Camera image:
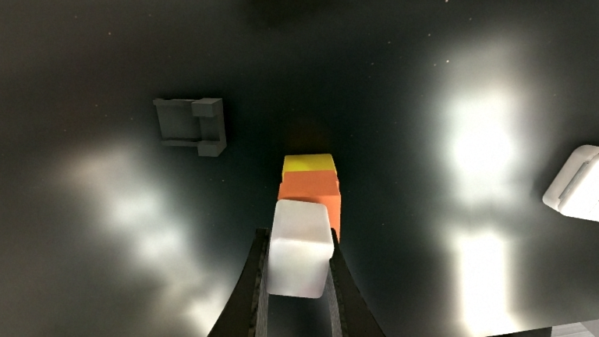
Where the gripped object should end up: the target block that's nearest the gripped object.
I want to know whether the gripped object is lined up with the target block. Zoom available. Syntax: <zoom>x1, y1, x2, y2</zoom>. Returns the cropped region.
<zoom>220, 150, 390, 320</zoom>
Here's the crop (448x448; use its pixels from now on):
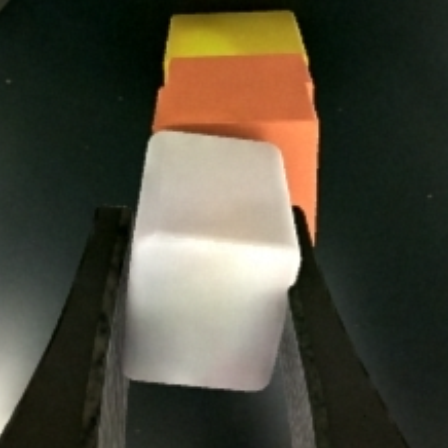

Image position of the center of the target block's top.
(237, 194)

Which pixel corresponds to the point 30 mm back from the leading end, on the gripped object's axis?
(205, 315)

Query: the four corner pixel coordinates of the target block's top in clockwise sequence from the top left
(151, 123), (319, 118), (315, 258), (163, 261)

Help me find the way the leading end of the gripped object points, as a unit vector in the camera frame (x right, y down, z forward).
[0.00, -0.41, 0.91]

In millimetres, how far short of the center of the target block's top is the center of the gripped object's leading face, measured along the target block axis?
2.4 mm

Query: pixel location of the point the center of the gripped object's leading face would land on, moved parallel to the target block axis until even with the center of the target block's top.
(206, 193)

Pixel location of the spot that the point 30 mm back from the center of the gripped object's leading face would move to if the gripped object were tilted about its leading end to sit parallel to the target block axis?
(204, 314)

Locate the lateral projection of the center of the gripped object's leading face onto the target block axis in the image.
(237, 201)

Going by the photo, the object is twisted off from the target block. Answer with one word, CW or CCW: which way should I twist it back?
CCW

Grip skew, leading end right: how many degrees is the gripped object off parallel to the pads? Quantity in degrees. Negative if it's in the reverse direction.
0

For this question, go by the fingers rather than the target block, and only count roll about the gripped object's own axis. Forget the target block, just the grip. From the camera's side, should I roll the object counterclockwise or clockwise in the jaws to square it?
counterclockwise
